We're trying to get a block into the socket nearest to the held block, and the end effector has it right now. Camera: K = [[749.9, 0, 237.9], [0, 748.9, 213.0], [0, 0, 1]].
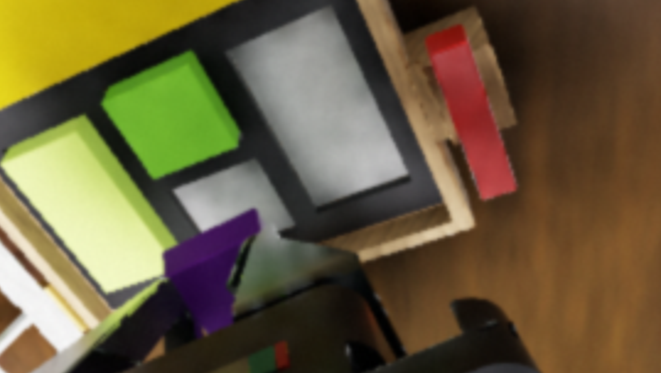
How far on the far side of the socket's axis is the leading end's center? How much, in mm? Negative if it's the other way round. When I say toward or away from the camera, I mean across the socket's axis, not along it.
-6.9

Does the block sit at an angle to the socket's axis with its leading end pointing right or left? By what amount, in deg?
Left, 10.7 deg

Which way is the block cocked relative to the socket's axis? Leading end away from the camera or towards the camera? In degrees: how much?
Away, 3.3 deg

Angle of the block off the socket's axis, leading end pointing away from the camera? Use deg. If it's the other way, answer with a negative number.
+3.3

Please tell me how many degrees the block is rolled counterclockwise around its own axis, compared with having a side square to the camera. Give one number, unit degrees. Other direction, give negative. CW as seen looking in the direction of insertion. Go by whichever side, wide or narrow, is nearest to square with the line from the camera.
+20.5

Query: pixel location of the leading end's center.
(231, 263)

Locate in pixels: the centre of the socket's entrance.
(233, 211)

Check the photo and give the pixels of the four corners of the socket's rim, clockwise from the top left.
(166, 191), (256, 157), (299, 231), (214, 260)

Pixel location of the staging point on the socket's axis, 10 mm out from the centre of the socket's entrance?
(231, 233)

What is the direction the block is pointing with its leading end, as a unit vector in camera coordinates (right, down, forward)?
[-0.11, -0.59, 0.80]

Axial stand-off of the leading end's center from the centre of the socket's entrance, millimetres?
30.2 mm

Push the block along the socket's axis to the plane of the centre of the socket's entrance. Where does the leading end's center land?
(241, 194)
